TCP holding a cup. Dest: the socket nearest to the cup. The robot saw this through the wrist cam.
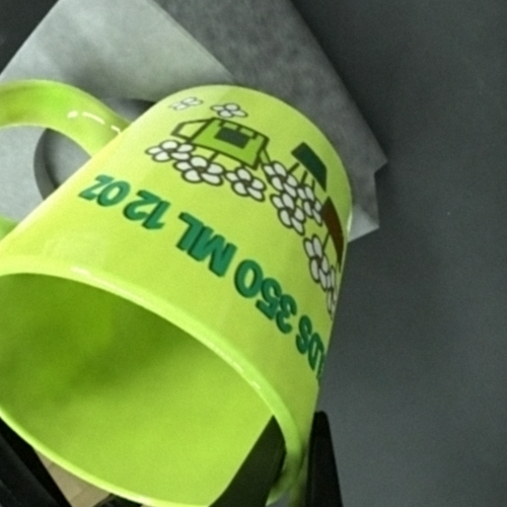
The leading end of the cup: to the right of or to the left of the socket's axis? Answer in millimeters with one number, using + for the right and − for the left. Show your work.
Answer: Leading end at (231, 198), socket at (139, 193)
Gap along the axis ≈ 11.2 mm
Pushed straight in, it lands at (235, 177)
Its miss has a component of 88.6 px to the right
Scale that way ≈ 2.64 px/mm
Offset = 88.6 / 2.64 = 33.6 mm
So: 33.6
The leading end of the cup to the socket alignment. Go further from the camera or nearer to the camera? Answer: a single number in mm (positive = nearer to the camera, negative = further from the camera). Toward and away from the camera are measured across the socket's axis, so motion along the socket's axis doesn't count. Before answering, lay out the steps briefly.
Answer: Leading end at (231, 198), socket at (139, 193)
Gap along the axis ≈ 11.2 mm
Pushed straight in, it lands at (235, 177)
Its miss has a component of 41.1 px nearer to the camera
Scale that way ≈ 1.9 px/mm
Offset = 41.1 / 1.9 = 21.6 mm
So: -21.6
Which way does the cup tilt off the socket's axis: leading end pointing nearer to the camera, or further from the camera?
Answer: further
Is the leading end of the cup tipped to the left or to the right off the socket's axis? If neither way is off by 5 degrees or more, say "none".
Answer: right
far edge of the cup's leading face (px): (200, 278)
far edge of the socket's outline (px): (127, 260)
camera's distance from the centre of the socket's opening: 20.3 cm
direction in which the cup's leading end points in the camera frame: [0.28, -0.57, 0.78]
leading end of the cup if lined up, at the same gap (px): (132, 214)
